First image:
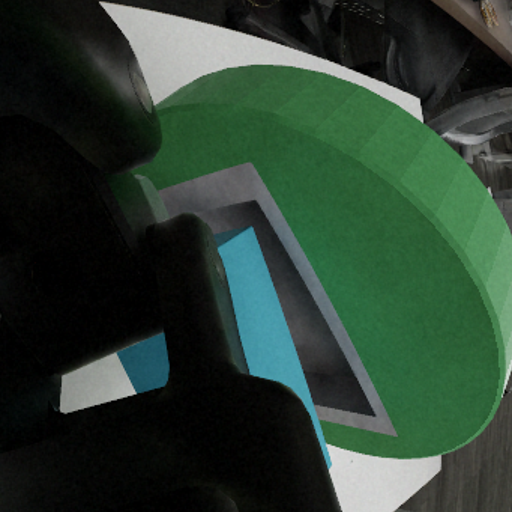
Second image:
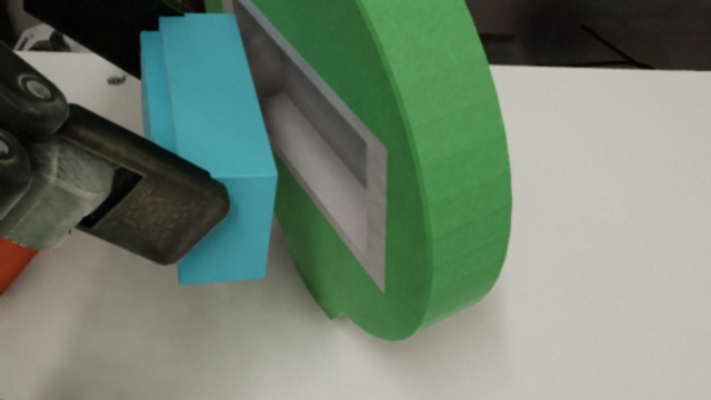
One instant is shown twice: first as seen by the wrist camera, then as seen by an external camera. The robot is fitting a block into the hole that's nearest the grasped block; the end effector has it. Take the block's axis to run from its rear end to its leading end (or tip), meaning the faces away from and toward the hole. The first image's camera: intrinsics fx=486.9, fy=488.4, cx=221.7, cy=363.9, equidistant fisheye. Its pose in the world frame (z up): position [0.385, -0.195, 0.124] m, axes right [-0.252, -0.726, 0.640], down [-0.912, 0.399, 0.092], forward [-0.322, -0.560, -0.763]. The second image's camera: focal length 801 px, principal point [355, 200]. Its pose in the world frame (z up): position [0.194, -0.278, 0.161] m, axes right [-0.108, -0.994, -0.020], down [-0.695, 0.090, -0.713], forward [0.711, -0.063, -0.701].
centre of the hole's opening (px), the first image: [270, 322]
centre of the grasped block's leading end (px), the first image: [243, 359]
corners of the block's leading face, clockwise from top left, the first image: [149, 250], [252, 225], [332, 465], [237, 452]
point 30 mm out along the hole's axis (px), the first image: [203, 412]
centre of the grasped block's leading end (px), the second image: [248, 138]
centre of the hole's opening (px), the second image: [296, 120]
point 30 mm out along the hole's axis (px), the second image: [183, 162]
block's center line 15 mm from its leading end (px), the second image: [186, 139]
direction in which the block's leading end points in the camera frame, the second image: [0.96, -0.05, 0.29]
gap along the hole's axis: 13 mm
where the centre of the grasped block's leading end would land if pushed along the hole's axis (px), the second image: [296, 120]
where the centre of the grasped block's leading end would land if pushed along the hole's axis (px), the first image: [271, 322]
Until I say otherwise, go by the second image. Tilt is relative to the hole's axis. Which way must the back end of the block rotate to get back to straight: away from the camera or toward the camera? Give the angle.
Toward the camera, 4.8°
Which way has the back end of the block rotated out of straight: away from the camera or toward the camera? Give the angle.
Away from the camera, 4.8°
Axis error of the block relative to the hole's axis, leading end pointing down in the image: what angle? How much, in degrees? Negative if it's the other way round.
18.5
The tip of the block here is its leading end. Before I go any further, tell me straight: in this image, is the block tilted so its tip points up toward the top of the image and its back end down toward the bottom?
No
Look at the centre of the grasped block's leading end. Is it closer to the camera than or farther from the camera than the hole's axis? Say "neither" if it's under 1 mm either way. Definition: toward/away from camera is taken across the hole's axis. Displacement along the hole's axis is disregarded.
neither
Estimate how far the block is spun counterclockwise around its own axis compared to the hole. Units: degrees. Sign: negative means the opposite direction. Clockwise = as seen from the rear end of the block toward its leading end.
-0.7
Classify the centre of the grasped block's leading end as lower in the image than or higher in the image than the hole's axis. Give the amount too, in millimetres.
0 mm
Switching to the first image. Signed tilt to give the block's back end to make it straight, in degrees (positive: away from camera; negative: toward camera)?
+18.1°
